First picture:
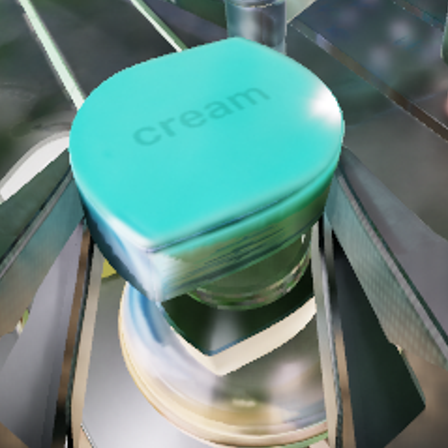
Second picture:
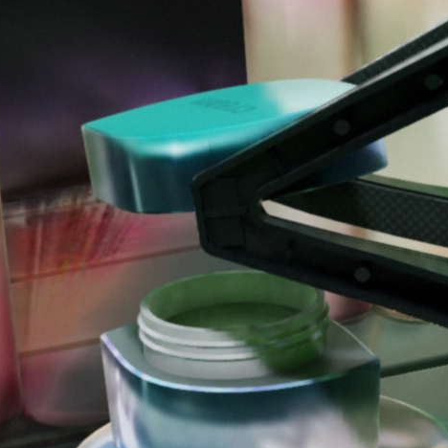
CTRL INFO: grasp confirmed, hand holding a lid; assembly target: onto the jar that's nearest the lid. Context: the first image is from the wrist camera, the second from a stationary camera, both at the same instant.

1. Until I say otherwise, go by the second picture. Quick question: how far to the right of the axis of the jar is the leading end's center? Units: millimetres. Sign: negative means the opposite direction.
2
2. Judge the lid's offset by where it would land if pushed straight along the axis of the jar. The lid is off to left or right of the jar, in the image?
Right
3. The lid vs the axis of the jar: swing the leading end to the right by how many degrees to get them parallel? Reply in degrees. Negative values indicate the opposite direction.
-6
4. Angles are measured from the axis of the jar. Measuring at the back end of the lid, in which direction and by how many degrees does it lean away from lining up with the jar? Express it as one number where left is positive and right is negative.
+6°
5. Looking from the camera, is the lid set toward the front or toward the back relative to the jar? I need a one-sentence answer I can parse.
It is set toward the front.
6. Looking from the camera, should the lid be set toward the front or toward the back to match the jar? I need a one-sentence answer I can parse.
It should be set toward the back.
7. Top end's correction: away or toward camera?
toward
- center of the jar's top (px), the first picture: (235, 225)
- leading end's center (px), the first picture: (207, 174)
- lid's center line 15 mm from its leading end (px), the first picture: (206, 114)
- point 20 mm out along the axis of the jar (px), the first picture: (228, 174)
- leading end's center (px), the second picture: (236, 182)
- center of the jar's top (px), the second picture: (232, 299)
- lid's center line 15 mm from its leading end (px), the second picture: (222, 104)
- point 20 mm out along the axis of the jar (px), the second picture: (225, 200)
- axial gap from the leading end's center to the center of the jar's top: 25 mm
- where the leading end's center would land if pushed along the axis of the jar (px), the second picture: (244, 306)
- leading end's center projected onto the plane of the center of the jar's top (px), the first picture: (219, 238)
